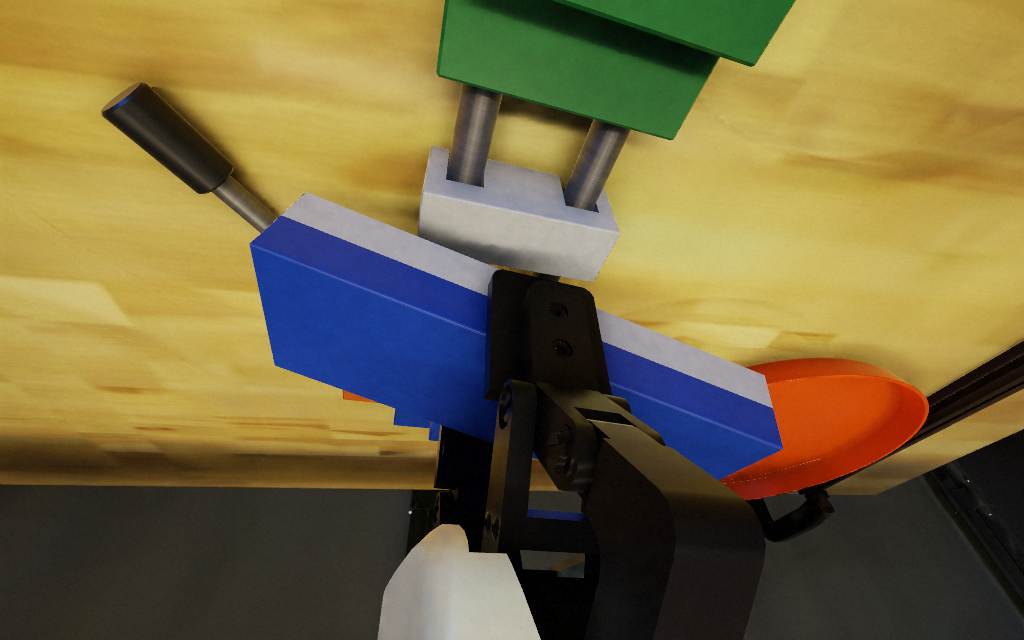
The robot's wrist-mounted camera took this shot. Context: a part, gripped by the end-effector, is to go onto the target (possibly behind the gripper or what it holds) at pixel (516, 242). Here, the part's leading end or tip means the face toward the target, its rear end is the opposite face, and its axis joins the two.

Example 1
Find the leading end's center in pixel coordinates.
(518, 340)
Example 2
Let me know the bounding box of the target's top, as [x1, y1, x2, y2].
[414, 192, 621, 282]
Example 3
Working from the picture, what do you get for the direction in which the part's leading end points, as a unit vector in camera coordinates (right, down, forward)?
[0.21, -0.71, 0.67]
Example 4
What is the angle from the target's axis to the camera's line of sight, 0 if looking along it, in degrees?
38
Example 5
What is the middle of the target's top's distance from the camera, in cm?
16.7 cm
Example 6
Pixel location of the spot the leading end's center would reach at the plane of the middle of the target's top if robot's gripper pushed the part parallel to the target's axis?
(514, 276)
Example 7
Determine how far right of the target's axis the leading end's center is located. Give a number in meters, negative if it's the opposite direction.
-0.0018
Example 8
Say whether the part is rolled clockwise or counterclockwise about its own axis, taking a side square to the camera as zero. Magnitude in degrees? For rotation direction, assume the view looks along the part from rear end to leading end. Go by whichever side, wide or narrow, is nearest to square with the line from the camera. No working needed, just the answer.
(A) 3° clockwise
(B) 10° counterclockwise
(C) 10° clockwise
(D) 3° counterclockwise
C
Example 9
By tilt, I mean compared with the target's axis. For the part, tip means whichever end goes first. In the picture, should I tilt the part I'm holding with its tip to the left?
Yes
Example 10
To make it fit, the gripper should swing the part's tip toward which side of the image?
Left
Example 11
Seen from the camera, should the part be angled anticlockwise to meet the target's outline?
Yes
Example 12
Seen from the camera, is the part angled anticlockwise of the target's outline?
No
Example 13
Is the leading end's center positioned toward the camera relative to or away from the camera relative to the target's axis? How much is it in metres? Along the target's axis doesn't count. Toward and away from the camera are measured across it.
0.0179 m away
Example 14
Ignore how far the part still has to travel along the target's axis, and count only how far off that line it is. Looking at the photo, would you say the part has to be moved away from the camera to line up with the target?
No
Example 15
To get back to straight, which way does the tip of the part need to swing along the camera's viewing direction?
Toward the camera
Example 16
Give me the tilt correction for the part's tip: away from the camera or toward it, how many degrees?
Toward the camera, 3°
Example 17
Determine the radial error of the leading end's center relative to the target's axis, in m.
0.0180
